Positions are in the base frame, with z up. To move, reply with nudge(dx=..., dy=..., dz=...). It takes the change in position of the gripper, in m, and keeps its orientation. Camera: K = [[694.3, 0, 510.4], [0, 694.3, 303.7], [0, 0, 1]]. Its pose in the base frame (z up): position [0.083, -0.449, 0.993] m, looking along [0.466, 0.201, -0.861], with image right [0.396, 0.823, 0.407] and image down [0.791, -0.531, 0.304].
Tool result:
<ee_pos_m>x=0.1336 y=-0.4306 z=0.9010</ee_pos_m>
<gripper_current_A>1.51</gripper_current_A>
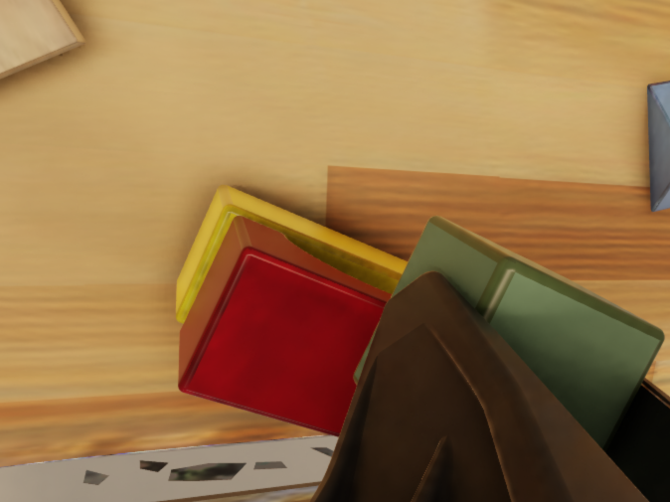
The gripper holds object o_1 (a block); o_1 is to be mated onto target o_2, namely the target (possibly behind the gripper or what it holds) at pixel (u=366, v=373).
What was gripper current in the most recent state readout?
1.51 A
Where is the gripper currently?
x=0.1336 y=-0.4306 z=0.9010
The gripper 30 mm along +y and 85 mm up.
nudge(dx=0.0000, dy=0.0300, dz=0.0850)
